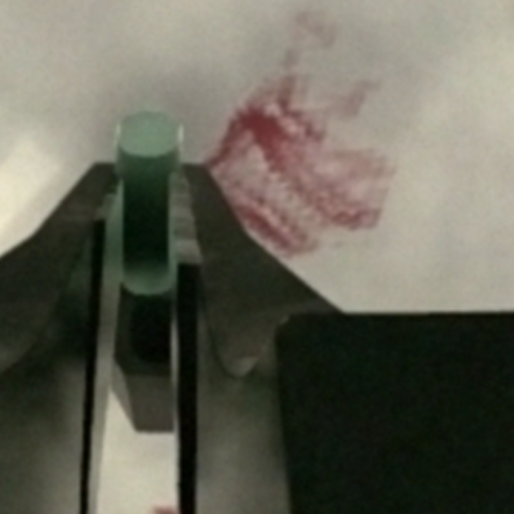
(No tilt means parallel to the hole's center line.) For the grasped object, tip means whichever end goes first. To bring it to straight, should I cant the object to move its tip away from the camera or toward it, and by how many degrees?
Tip away from the camera, 12.5°
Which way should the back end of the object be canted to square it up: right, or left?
It should be canted left.
